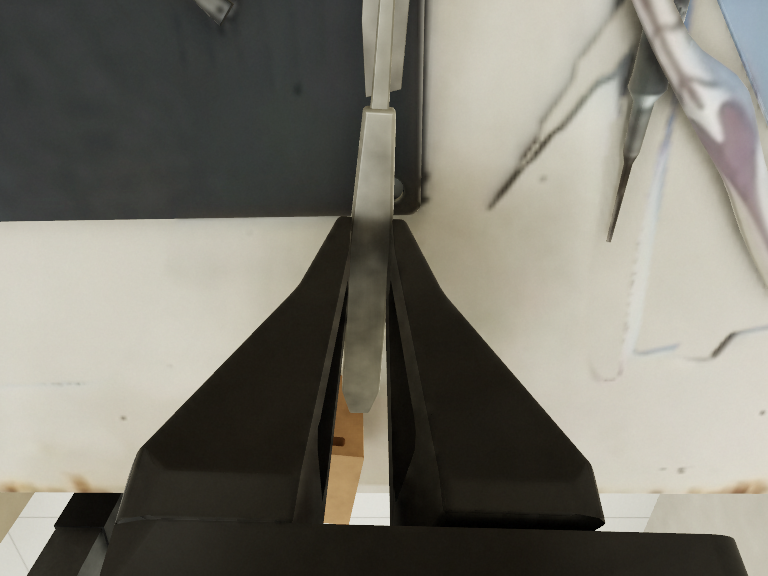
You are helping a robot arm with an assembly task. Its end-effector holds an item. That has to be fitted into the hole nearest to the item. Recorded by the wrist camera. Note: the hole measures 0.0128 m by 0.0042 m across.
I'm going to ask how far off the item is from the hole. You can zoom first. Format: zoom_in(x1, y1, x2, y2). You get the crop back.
zoom_in(250, 310, 460, 520)
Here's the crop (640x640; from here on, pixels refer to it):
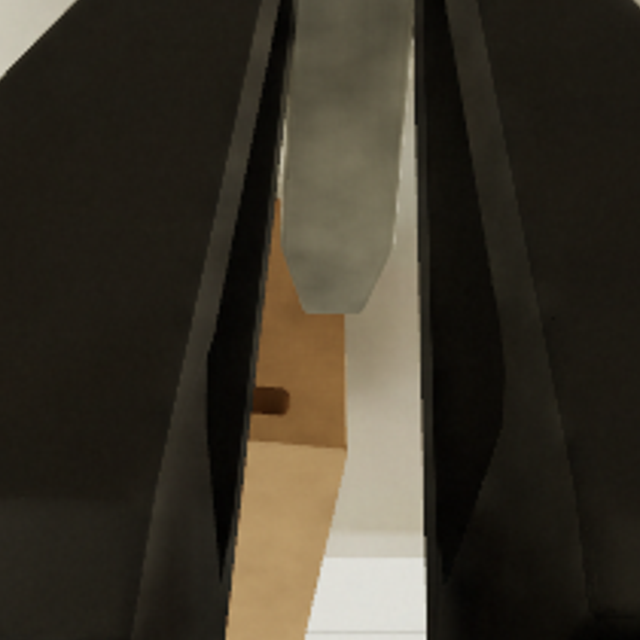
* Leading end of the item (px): (333,305)

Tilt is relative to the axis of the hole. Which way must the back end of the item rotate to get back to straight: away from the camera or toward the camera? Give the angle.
Away from the camera, 10°
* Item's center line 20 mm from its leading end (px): (340,179)
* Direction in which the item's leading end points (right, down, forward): [-0.07, 0.79, 0.61]
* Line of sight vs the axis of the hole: 44°

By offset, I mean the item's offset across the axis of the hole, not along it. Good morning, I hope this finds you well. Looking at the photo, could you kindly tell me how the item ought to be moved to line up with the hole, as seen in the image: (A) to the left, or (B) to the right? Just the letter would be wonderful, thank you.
A
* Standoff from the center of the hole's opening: 16 mm
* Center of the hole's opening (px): (234,397)
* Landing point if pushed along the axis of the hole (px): (311,410)
